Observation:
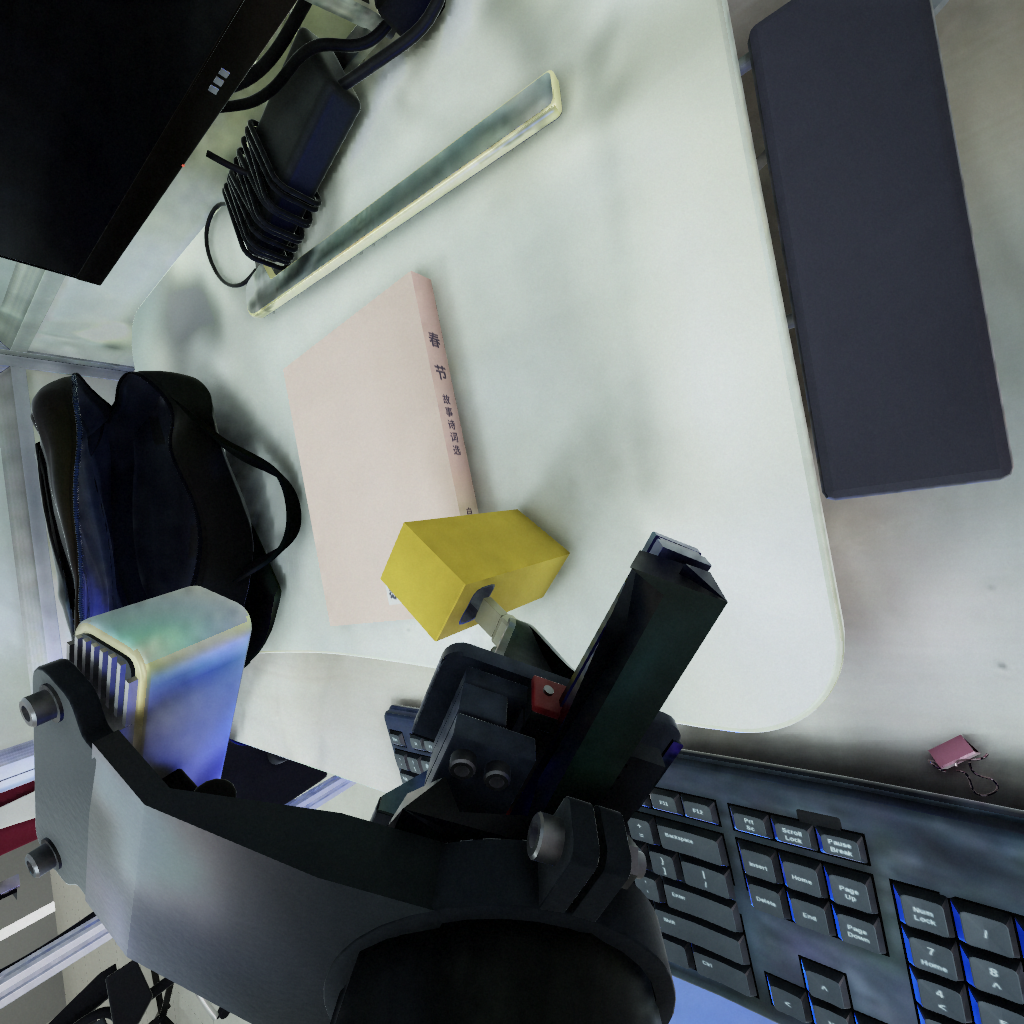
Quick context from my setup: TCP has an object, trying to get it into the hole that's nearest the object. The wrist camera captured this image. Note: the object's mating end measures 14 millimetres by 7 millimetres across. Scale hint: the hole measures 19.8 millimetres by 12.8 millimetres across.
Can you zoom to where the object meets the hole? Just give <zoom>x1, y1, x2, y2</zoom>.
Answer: <zoom>450, 550, 550, 650</zoom>
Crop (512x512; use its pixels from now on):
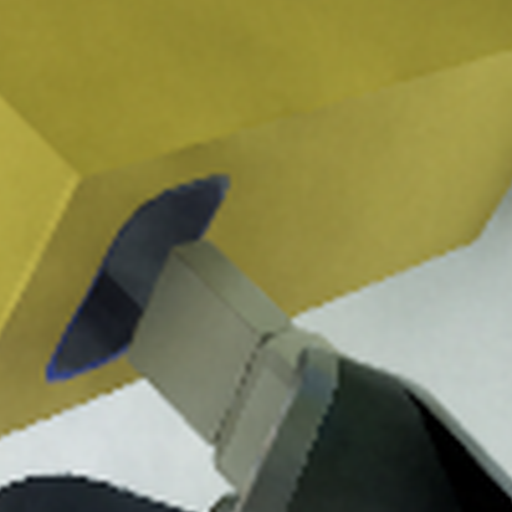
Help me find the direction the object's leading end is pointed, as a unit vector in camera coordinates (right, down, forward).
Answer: [-0.65, -0.50, 0.57]
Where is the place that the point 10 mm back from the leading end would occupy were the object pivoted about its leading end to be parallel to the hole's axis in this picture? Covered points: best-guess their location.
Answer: (244, 377)
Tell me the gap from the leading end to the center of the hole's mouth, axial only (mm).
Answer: 2.9 mm
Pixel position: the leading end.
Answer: (164, 297)
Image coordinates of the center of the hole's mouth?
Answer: (138, 278)
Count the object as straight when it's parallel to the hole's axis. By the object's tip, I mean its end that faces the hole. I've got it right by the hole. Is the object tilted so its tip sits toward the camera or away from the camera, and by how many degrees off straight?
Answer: Tip away from the camera, 8°
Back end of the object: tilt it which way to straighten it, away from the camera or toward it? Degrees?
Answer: Away from the camera, 8°
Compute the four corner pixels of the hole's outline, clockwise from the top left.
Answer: (135, 207), (232, 176), (140, 344), (42, 382)
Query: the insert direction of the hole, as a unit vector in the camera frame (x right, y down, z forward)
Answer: [-0.68, -0.57, 0.45]
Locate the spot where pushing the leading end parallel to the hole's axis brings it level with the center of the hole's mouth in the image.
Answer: (142, 274)
